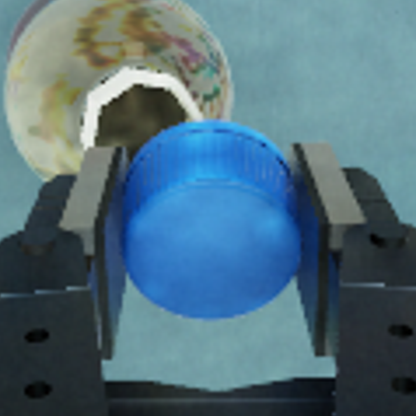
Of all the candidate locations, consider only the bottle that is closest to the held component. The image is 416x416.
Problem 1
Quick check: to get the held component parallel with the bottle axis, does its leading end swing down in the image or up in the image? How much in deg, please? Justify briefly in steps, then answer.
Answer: Leading end at (208, 194)
10 mm back along its center line: (210, 226)
If it were straight, that would be at (219, 208)
The difference has a component of 18.7 px down in the image
At about 5.71 px/mm, that's 18.7 / 5.71 = 3.3 mm
Its rear end leans asin(3.3 / 10) = 19° that way, so its leading end points up in the image
=> 19° down

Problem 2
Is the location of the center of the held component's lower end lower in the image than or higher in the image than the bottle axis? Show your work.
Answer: Leading end at (208, 194), bottle at (146, 136)
Gap along the axis ≈ 23.2 mm
Pushed straight on, it lands at (186, 166)
Its miss has a component of 31.5 px down in the image
Scale that way ≈ 4.82 px/mm
Offset = 31.5 / 4.82 = 6.5 mm
=> lower

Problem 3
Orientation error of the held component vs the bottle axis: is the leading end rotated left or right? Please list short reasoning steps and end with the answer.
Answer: Leading end at (208, 194)
10 mm back along its center line: (210, 226)
If it were straight, that would be at (219, 208)
The difference has a component of 8.6 px left
At about 5.82 px/mm, that's 8.6 / 5.82 = 1.5 mm
Its rear end leans asin(1.5 / 10) = 9° that way, so its leading end points right
=> right

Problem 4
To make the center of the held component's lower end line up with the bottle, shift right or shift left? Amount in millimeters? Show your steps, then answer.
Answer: Leading end at (208, 194), bottle at (146, 136)
Gap along the axis ≈ 23.2 mm
Pushed straight on, it lands at (186, 166)
Its miss has a component of 40.2 px right
Scale that way ≈ 4.86 px/mm
Offset = 40.2 / 4.86 = 8.3 mm
=> 8.3 mm left

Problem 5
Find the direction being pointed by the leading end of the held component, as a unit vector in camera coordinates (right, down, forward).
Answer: [0.01, -0.53, 0.85]

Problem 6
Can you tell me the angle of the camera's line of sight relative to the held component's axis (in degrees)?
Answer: 33

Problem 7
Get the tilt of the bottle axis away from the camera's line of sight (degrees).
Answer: 13
